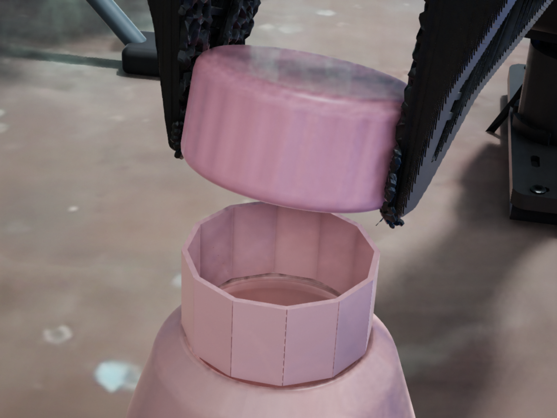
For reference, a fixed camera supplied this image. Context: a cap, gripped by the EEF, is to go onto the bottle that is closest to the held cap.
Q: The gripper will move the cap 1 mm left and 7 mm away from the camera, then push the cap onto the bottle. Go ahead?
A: Not yet. That move goes the wrong way. Tilt the cap's top 7.8° left and 12.8° towards the camera, pivoting on its leading end. Shift the cap 1 mm left and 7 mm towards the camera. Then guide it straight on.
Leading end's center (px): (290,176)
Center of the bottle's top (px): (281,250)
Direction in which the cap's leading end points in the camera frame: [-0.19, 0.93, 0.31]
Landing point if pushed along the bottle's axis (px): (287,235)
